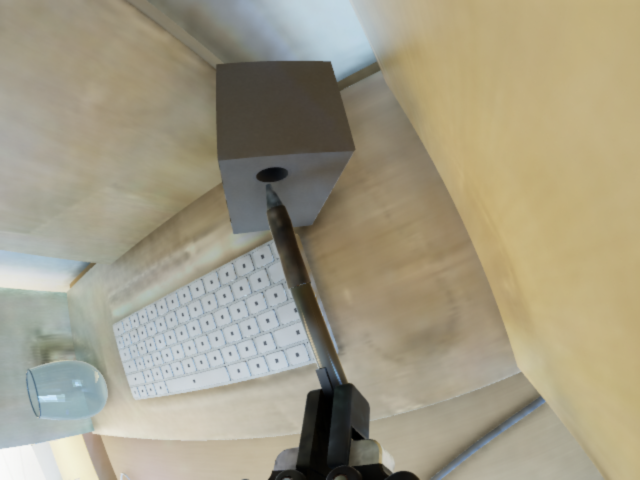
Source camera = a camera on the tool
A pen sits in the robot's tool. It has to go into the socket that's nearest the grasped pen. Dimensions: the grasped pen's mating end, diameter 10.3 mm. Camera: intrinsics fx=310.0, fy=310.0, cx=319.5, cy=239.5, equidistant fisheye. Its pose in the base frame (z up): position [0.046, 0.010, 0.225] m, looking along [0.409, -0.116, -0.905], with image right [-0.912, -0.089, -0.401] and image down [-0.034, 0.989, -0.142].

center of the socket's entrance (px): (272, 175)
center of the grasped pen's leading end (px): (268, 184)
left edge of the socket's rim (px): (256, 177)
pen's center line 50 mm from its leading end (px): (301, 285)
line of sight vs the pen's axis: 66°
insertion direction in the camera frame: [-0.18, -0.96, 0.23]
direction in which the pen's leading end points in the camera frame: [-0.33, -0.93, 0.19]
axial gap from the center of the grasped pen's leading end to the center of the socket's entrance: 2.1 mm
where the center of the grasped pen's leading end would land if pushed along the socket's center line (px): (267, 180)

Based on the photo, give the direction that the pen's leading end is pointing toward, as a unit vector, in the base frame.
[0.41, -0.91, 0.09]

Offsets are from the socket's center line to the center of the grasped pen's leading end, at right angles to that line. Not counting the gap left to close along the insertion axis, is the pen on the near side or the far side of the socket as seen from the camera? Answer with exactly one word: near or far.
far

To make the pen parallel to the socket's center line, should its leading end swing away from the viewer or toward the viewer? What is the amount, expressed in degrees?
away, 1°

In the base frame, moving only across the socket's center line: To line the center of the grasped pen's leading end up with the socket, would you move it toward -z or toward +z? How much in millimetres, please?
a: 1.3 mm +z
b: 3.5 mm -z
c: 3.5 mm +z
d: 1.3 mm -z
c

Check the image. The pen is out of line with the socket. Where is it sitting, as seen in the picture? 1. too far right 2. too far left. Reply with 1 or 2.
2

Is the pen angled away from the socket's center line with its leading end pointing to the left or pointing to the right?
left

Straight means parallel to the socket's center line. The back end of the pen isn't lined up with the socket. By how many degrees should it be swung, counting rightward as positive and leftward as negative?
-9°
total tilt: 9°
